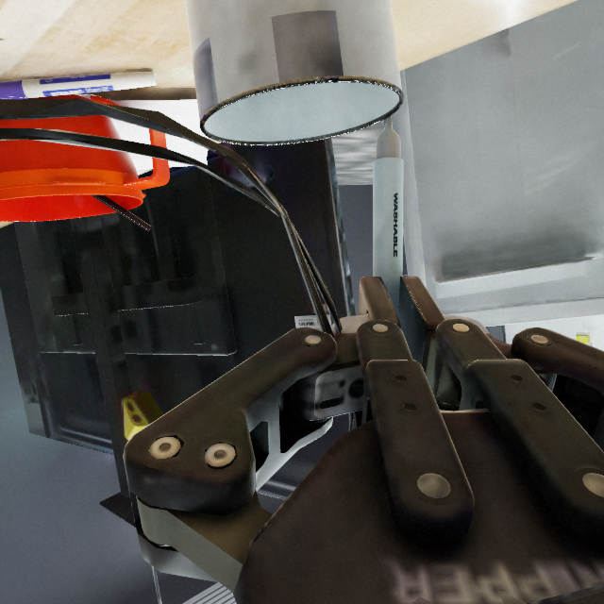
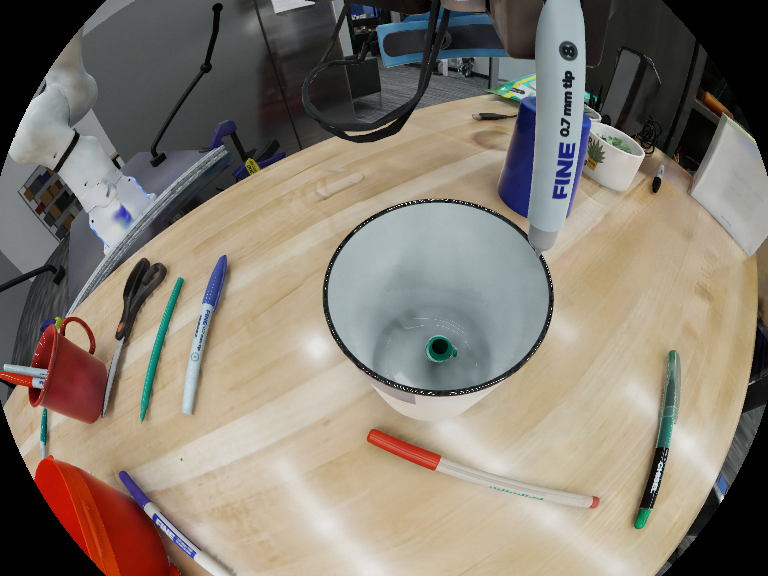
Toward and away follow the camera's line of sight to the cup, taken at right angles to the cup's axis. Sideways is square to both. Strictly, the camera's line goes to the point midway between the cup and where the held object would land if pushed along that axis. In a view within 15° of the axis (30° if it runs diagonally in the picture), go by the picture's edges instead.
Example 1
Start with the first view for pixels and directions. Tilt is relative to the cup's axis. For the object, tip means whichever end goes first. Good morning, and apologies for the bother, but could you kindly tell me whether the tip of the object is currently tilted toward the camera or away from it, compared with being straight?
Away
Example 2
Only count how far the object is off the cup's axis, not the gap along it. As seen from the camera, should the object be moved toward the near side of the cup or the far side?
far
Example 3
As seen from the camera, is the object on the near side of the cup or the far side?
near
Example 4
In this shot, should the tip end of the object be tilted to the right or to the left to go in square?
It should be tilted to the left.
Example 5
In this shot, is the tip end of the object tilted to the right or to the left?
It's tilted to the right.
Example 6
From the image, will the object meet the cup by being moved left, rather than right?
Yes
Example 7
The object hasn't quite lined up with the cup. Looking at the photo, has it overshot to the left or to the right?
It has overshot to the right.
